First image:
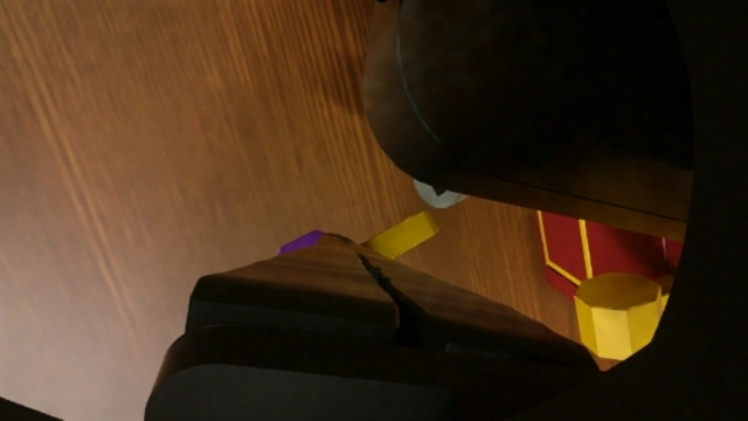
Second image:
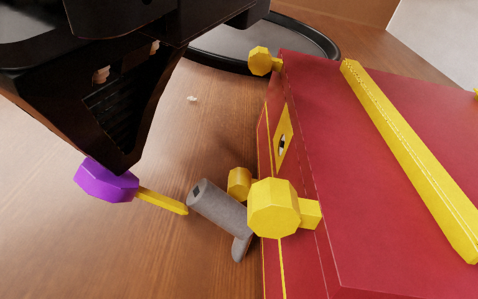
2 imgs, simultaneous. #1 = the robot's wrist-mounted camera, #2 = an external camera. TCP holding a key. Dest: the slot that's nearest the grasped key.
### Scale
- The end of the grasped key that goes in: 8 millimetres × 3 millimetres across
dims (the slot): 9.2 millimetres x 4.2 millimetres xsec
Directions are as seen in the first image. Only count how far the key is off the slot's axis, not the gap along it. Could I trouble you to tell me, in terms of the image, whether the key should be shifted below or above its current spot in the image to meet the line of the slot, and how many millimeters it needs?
Above, 10.2 mm
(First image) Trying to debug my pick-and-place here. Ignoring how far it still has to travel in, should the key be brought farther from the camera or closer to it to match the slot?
Closer
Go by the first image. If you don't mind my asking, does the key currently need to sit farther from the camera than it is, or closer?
closer
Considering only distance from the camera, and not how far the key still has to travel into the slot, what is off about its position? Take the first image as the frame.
It is too far from the camera
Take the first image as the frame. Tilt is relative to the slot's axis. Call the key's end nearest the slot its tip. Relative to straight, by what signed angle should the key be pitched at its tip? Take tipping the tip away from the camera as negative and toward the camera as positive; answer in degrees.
-11°
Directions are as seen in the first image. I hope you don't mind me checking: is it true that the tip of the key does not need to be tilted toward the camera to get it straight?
Yes
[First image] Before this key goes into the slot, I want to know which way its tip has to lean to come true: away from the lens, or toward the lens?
Away from the lens
